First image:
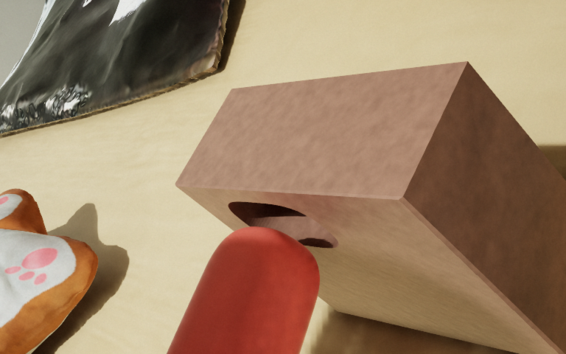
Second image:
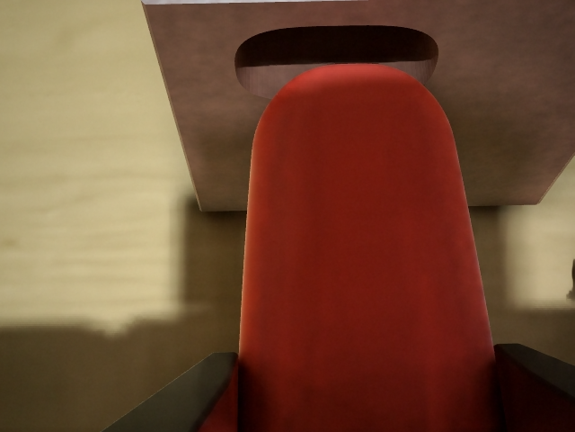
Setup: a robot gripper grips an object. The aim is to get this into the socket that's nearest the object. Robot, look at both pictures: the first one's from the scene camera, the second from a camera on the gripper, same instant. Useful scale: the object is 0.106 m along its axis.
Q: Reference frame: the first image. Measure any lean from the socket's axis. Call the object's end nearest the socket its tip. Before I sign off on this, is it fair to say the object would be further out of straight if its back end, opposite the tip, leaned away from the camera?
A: Yes
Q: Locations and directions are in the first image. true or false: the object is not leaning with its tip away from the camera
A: true
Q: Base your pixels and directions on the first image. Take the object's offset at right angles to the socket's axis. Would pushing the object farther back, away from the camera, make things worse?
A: No
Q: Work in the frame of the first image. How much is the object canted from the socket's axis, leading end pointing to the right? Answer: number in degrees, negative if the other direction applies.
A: -6
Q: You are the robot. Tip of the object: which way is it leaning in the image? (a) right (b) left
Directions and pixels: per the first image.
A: b
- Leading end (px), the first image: x=279, y=233
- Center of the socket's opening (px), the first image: x=281, y=224
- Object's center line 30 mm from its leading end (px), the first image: x=236, y=342
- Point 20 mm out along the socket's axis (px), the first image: x=246, y=290
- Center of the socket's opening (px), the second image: x=335, y=66
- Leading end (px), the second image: x=347, y=77
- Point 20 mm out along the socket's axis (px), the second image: x=341, y=162
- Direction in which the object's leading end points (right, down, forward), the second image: [-0.03, -0.95, 0.31]
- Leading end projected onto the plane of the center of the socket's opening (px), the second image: x=346, y=63
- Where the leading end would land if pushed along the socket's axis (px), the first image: x=284, y=223
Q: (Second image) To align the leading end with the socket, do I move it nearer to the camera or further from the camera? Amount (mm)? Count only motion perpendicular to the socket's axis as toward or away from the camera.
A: 0 mm
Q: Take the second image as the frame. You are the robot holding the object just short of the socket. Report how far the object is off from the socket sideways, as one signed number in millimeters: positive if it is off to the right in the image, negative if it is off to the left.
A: +2 mm
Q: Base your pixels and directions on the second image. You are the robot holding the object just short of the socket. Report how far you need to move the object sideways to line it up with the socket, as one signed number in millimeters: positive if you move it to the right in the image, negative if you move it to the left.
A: -2 mm
